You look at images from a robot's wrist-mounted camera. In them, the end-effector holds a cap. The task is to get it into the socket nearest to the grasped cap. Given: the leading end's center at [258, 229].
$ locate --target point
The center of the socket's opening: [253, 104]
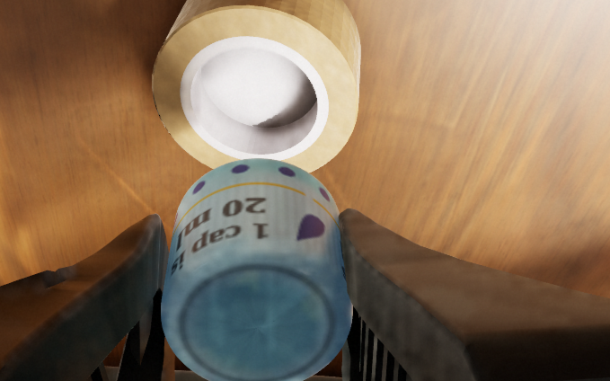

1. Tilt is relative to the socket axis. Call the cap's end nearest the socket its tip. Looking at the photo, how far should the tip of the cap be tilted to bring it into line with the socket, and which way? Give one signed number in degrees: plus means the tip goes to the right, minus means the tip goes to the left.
5.2°
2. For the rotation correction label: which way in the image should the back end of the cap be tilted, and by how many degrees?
Left, 5.2°
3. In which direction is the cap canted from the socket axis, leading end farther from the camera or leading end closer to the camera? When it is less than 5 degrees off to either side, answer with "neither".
Farther
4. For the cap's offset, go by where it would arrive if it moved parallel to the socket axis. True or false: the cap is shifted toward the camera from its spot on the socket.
True
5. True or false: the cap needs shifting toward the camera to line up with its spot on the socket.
False
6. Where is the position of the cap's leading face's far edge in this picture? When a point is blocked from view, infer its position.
[244, 293]
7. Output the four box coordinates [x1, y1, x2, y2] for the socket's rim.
[190, 46, 317, 154]
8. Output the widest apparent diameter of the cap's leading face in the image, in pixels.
164
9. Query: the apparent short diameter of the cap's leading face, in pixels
139
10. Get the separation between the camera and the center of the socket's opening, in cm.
16.6 cm
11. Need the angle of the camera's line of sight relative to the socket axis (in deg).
35.7
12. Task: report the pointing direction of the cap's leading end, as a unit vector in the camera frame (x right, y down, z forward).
[-0.05, -0.48, 0.88]
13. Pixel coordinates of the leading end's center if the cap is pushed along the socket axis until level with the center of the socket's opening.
[286, 95]
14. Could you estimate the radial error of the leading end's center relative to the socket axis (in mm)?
9.6
